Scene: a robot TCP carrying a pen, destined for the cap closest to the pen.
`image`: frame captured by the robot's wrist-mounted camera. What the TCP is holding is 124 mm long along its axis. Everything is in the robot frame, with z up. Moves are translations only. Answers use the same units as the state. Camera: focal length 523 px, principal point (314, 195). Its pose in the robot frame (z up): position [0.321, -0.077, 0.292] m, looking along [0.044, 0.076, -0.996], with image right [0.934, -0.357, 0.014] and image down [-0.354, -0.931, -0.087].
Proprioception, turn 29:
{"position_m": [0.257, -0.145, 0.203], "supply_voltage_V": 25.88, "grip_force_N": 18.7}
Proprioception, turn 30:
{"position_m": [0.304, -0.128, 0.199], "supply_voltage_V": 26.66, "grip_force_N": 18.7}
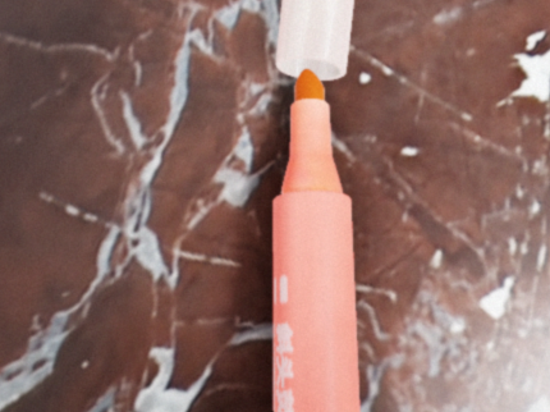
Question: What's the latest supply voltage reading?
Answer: 26.66 V
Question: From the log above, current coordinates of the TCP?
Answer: [0.304, -0.128, 0.199]
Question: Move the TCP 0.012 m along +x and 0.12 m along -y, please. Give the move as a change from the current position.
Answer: [0.012, -0.120, 0.000]
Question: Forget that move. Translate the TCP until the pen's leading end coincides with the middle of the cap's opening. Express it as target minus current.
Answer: [0.001, 0.001, 0.000]
